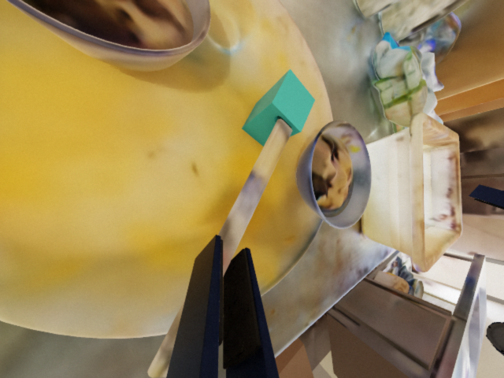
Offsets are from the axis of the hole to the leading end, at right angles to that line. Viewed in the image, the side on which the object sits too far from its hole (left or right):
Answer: Right
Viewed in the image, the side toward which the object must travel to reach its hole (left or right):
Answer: Left
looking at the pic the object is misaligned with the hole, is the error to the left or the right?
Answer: to the right
